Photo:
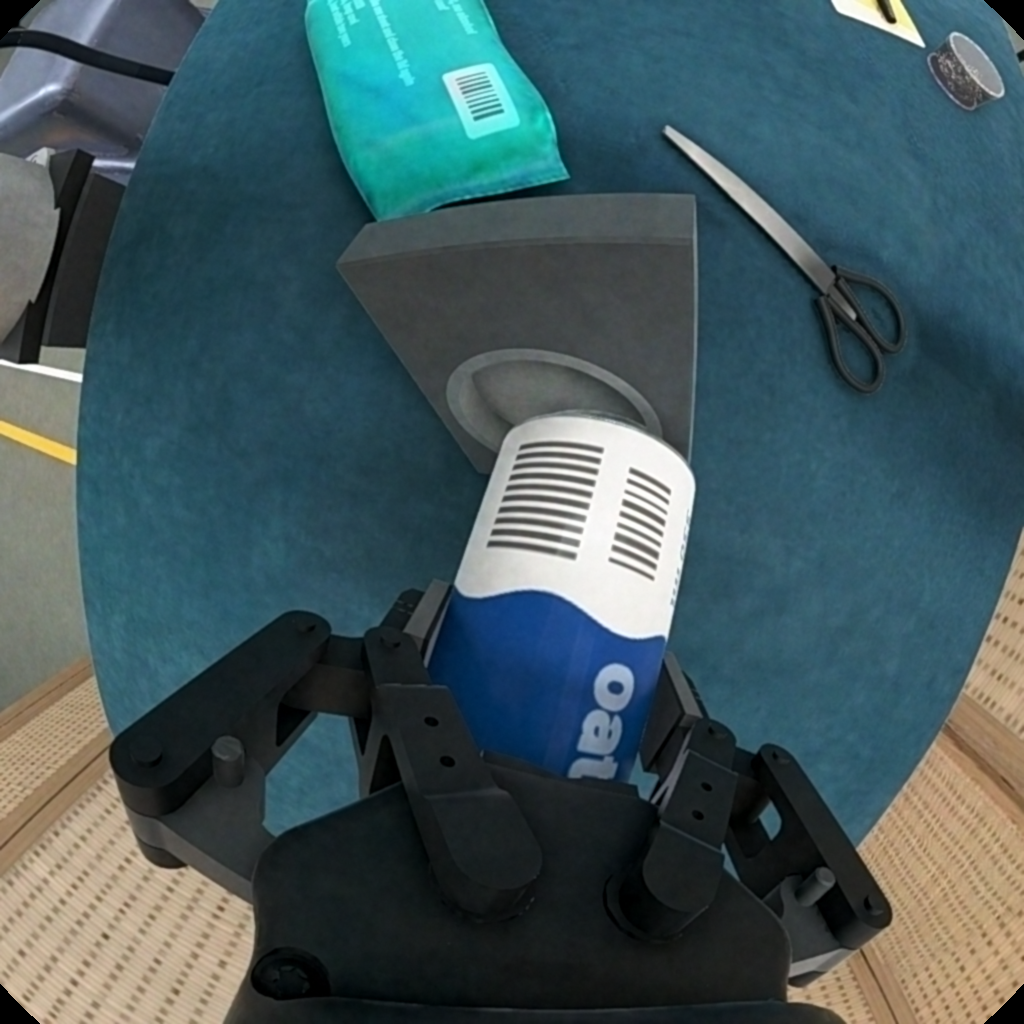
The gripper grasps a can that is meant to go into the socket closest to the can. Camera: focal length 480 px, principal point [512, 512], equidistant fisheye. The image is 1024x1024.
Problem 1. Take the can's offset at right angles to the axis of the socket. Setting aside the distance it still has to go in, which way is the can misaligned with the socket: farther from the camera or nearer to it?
Farther
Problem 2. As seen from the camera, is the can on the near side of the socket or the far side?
far
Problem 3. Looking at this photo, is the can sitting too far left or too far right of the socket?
It's sitting too far right.
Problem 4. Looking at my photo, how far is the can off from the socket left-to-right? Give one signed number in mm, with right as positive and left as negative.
+19.1 mm
